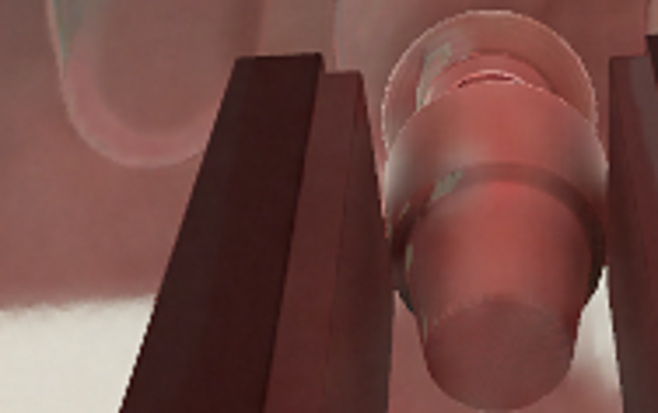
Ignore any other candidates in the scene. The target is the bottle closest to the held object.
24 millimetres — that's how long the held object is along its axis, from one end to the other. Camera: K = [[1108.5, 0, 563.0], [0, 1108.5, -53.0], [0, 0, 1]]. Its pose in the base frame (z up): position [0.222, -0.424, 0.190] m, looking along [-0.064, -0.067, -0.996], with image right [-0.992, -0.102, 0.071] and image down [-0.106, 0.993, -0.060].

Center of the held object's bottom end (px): (496, 179)
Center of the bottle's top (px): (491, 133)
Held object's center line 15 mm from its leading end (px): (498, 279)
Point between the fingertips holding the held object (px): (493, 180)
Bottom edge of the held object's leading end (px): (495, 275)
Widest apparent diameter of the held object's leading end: 223 px
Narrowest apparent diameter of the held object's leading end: 196 px
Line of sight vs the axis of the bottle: 6.1°
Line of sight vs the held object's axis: 29.8°
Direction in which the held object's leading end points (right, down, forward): [-0.07, -0.31, 0.95]
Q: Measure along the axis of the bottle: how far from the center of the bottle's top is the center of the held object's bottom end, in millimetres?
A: Can't tell exactly when looking along the axis: probably 31 to 46 mm. A side view would settle it.
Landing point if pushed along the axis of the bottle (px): (493, 136)
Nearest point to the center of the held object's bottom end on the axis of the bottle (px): (493, 176)
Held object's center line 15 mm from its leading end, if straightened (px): (498, 209)
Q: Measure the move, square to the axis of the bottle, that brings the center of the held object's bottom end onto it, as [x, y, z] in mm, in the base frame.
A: [0.3, -0.3, 0.0]
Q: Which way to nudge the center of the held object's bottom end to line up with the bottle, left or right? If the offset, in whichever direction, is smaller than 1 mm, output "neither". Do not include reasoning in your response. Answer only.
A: neither
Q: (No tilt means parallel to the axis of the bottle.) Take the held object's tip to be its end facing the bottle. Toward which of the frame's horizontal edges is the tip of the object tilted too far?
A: Toward the top edge
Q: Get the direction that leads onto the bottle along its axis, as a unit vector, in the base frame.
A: [0.00, 0.00, -1.00]
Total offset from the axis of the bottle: 0.4 mm
